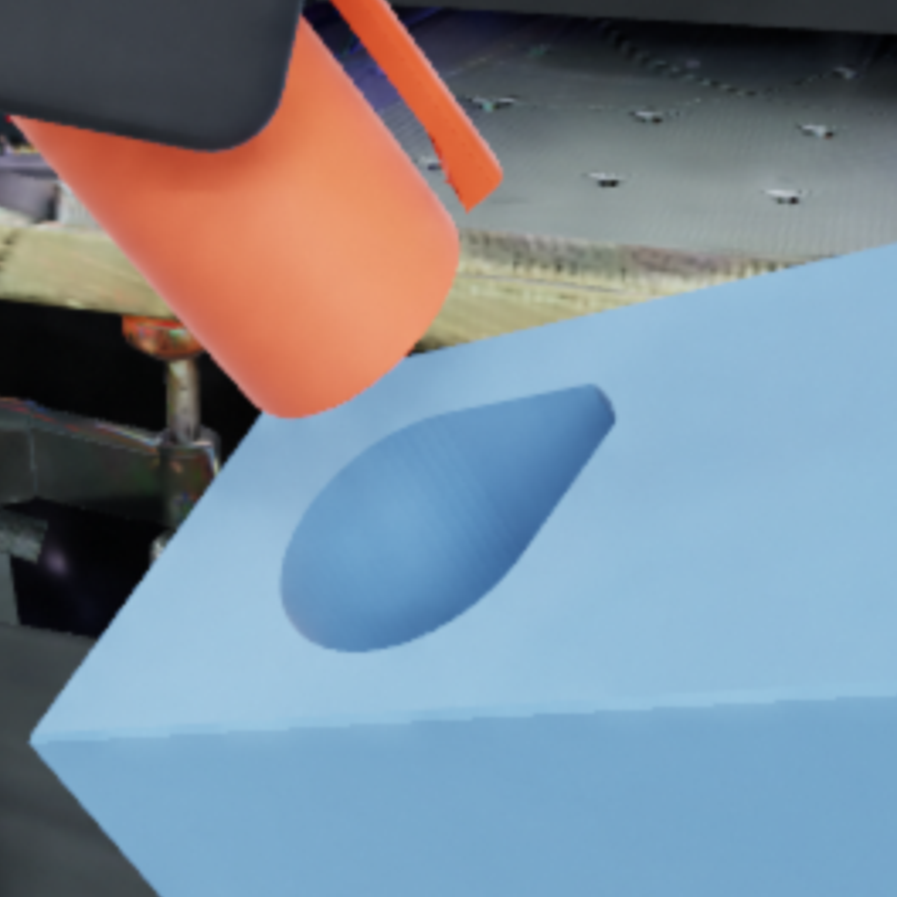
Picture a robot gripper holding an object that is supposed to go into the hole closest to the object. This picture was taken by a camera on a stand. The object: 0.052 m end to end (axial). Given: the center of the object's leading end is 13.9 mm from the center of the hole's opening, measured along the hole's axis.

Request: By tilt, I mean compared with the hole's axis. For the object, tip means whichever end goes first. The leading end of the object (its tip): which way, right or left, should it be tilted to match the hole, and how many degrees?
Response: Left, 6.9°
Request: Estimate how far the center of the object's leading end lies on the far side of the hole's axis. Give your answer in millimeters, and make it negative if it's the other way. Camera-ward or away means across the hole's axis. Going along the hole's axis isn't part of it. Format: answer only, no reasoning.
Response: 1.9
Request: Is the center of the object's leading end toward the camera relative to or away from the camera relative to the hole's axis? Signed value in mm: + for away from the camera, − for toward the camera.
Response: 1.9
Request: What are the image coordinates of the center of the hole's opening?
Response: (423, 516)
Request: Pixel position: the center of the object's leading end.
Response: (361, 301)
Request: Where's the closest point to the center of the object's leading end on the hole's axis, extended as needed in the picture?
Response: (316, 347)
